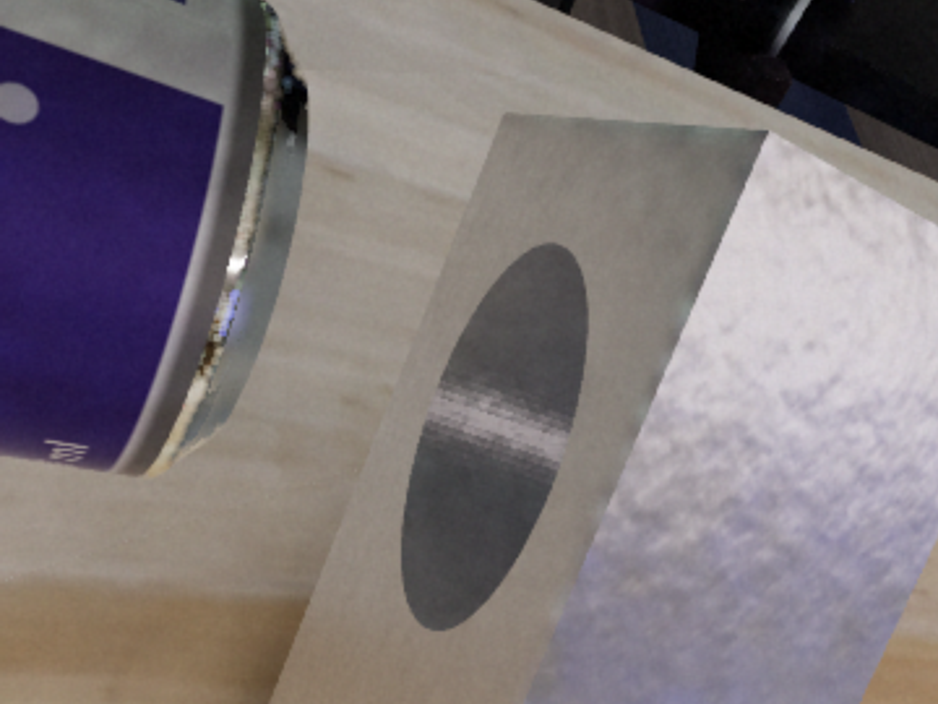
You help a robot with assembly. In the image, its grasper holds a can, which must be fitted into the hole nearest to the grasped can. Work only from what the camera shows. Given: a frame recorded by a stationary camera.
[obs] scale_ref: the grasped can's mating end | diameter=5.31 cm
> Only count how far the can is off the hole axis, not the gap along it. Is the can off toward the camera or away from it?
toward
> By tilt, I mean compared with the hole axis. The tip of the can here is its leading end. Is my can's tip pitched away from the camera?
Yes.
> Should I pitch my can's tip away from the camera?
No.
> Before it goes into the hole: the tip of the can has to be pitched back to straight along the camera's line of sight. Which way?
Toward the lens
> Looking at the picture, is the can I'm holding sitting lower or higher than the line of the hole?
higher
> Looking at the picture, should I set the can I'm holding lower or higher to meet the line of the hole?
lower
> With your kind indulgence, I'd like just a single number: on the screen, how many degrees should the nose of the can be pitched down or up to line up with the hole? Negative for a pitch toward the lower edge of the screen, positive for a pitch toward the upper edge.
-5°
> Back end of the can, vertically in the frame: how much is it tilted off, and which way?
5°, down
